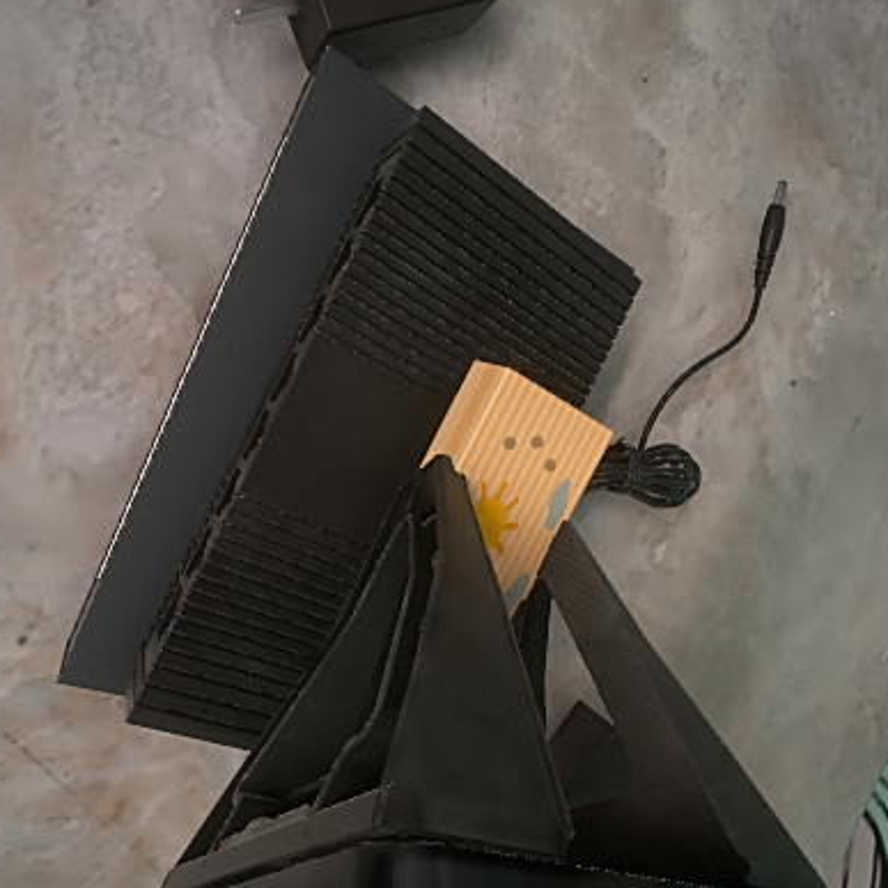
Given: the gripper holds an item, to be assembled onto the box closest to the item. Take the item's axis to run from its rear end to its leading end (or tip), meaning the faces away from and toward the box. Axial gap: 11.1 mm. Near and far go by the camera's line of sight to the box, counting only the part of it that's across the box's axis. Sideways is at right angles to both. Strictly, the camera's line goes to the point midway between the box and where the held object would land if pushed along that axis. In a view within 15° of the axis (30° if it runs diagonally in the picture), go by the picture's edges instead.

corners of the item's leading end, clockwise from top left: (473, 359), (573, 419), (456, 643), (347, 605)

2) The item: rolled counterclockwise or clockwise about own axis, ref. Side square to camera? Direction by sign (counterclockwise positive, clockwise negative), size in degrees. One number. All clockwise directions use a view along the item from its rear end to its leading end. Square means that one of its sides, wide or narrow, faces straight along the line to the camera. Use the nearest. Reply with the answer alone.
10
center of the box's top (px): (414, 477)
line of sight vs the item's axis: 28°
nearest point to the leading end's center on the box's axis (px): (432, 484)
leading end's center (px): (464, 509)
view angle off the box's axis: 22°

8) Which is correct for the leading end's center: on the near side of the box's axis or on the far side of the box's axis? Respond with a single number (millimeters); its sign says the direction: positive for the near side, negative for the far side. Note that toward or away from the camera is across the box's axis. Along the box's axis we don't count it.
-9.3

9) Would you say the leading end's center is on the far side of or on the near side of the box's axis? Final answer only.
far side

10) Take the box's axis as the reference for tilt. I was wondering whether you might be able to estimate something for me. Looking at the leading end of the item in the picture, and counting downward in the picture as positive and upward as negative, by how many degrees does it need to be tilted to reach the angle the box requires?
+5°

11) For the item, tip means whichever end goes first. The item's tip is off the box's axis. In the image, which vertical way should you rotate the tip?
Down

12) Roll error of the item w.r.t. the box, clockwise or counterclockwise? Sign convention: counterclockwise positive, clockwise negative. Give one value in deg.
1
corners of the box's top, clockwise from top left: (425, 101), (646, 280), (405, 788), (122, 725)
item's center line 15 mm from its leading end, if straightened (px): (495, 524)
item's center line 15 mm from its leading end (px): (492, 530)
